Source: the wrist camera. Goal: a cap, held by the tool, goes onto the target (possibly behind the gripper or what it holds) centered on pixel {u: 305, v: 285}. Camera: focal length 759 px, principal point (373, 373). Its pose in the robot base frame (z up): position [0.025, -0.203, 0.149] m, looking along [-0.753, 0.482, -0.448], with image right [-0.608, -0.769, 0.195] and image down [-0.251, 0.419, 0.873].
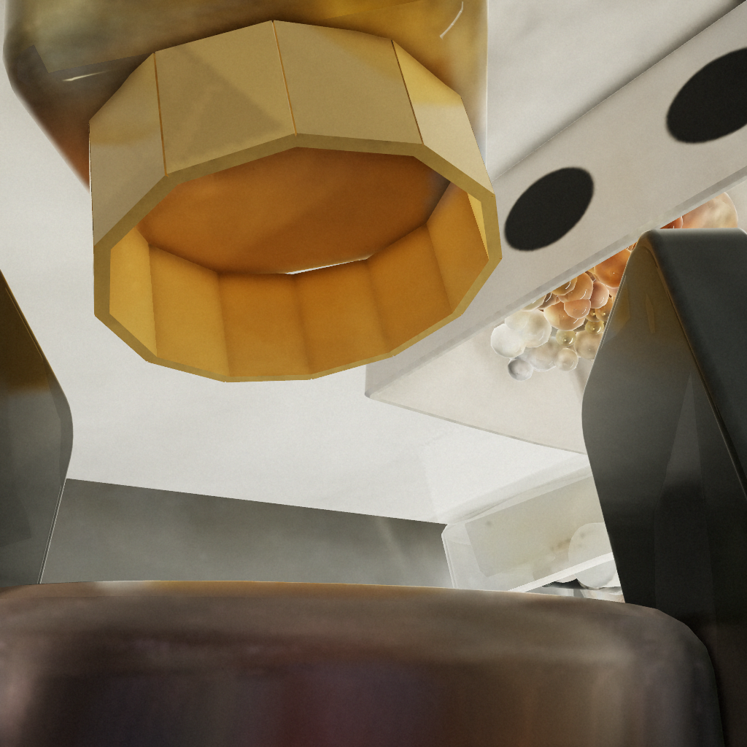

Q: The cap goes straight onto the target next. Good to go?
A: No. Swing the cap's rear end 12° right and 6° to the near side, pivoting on its leading end. Shift the cap 3.0 mm right and 9.1 mm to the far side. Then push it straight on.

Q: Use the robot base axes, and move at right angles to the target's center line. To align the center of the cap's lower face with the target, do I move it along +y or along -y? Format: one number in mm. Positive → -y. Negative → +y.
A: -3.3

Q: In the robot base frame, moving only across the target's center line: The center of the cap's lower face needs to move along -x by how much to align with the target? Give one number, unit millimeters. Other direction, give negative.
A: 9.0

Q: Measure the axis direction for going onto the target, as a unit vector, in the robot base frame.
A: [0.00, 0.00, -1.00]

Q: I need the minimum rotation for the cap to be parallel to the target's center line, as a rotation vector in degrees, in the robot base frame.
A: [14, -3, 0]
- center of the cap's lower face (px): (323, 608)
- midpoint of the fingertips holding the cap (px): (316, 316)
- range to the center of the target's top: 7.3 cm
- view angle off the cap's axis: 86°
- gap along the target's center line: 31.5 mm
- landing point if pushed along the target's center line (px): (261, 231)
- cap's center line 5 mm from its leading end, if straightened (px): (336, 689)
